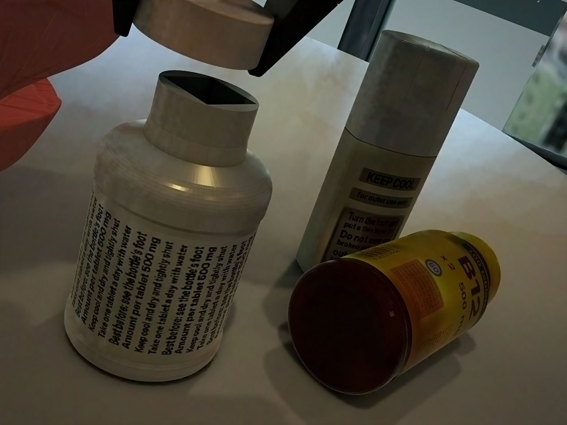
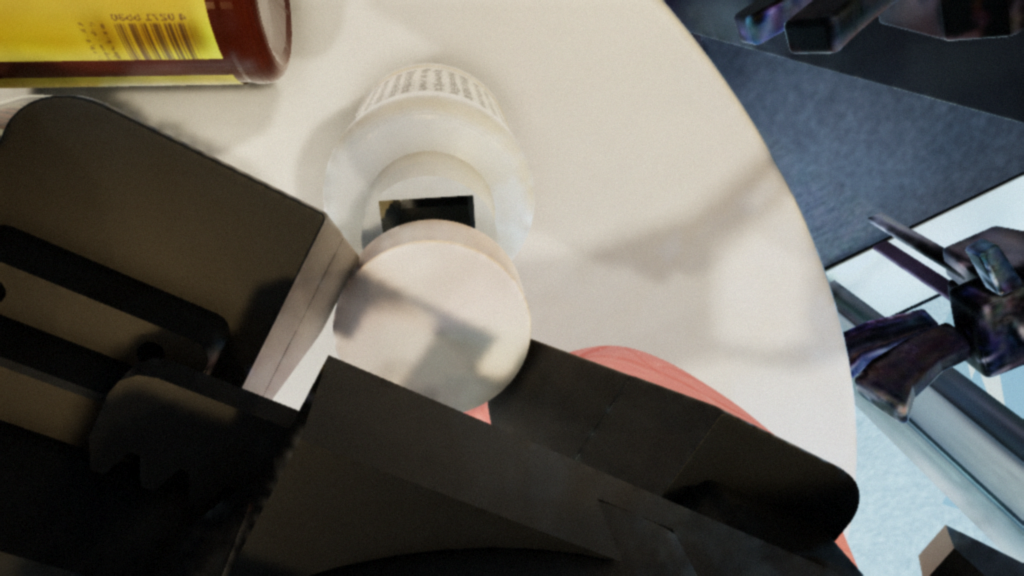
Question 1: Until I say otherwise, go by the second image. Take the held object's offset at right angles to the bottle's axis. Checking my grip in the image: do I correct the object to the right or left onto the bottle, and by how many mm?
Left, 1 mm
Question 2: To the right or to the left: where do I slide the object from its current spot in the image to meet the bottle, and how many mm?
To the left, 1 mm
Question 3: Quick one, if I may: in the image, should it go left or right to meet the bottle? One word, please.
left
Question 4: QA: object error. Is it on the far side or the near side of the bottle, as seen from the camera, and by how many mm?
Far side, 10 mm
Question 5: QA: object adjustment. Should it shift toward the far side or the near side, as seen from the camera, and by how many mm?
Near side, 10 mm
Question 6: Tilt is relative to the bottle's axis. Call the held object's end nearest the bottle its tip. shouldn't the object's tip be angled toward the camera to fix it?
yes
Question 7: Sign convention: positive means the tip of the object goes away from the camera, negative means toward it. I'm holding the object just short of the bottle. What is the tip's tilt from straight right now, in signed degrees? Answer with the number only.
4
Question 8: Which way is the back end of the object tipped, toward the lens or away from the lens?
Toward the lens
